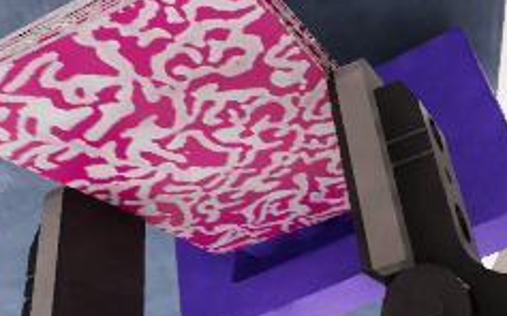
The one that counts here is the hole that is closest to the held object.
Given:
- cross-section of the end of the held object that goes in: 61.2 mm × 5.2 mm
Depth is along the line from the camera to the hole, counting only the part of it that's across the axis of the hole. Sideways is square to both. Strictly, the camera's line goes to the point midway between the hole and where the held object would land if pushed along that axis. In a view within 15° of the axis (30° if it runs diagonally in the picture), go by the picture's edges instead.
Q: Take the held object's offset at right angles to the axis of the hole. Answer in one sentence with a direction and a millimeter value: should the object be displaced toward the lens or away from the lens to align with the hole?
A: It should be displaced 2.9 mm toward the lens.
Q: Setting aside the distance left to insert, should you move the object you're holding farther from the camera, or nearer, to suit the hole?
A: Nearer
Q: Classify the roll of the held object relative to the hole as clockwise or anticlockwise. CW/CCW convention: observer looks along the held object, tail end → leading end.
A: clockwise
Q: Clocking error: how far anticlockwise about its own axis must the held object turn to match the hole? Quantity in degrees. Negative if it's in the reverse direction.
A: 4.3
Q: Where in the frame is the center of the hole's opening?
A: [334, 223]
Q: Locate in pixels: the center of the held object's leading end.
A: [320, 213]
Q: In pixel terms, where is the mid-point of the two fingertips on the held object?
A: [222, 157]
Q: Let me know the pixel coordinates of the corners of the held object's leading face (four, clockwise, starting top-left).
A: [229, 237], [418, 168], [423, 186], [230, 255]
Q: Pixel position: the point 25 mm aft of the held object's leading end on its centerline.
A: [270, 180]
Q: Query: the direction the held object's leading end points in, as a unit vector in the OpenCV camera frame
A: [0.42, 0.44, 0.79]
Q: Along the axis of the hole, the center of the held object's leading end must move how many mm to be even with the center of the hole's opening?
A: 3.9 mm
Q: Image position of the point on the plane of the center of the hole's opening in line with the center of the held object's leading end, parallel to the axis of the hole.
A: [327, 218]
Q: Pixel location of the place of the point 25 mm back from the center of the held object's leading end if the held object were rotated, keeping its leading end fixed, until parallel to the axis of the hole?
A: [269, 180]
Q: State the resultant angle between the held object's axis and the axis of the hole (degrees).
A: 0.8
